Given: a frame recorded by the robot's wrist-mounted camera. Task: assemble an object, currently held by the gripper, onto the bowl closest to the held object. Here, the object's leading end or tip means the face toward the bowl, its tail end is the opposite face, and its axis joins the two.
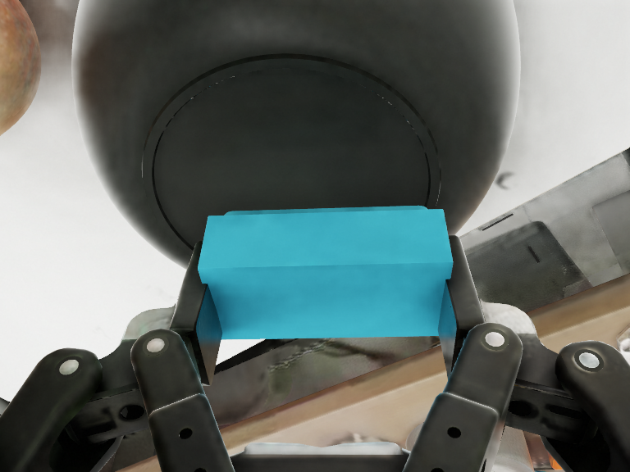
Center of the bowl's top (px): (291, 191)
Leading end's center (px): (326, 239)
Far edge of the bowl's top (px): (291, 293)
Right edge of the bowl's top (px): (446, 196)
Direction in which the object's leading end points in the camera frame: [0.02, -0.72, 0.69]
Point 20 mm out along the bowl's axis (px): (289, 234)
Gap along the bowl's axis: 22.5 mm
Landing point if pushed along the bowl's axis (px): (326, 191)

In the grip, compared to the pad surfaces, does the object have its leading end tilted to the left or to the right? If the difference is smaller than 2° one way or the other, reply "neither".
neither

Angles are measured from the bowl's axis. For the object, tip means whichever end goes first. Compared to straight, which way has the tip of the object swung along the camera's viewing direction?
Toward the camera

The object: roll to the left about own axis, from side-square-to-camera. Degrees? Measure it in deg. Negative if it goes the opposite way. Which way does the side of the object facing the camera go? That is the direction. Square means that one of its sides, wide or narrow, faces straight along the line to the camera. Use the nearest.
3

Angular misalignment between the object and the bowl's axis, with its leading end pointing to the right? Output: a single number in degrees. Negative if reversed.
0
